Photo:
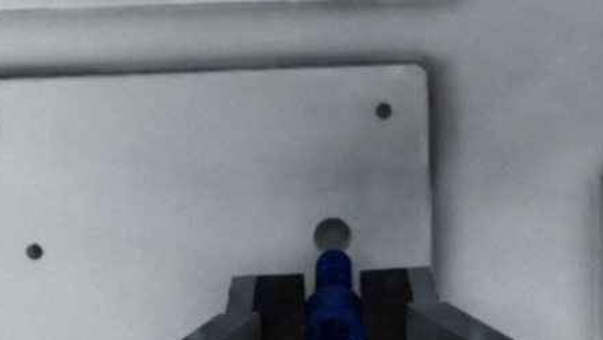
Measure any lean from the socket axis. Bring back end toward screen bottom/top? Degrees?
Toward screen top, 14.3°

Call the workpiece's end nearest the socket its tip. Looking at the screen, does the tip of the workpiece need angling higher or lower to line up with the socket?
Lower

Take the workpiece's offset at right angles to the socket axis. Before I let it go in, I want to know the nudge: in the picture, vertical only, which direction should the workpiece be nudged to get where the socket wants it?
Up

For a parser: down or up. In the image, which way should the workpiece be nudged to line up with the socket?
up
